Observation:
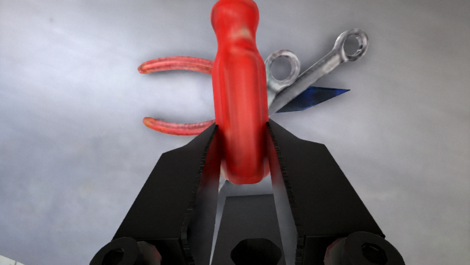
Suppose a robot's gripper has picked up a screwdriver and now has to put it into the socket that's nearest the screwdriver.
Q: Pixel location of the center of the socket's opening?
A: x=255, y=253
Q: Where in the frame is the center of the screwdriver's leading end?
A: x=246, y=180
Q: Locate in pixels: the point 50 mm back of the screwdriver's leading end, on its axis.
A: x=237, y=54
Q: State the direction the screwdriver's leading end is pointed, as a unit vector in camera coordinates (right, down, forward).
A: [0.07, 0.99, 0.10]
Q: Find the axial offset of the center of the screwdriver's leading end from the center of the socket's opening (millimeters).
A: 33.4 mm
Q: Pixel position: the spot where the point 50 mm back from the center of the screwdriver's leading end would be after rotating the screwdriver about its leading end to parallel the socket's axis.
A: x=236, y=54
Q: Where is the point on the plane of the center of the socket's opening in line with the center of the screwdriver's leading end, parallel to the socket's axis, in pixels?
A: x=251, y=256
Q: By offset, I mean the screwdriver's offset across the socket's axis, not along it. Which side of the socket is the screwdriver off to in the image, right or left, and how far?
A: Left, 1.8 mm
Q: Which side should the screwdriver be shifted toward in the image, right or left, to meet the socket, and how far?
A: Right, 1.8 mm
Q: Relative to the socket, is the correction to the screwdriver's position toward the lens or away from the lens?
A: Away from the lens
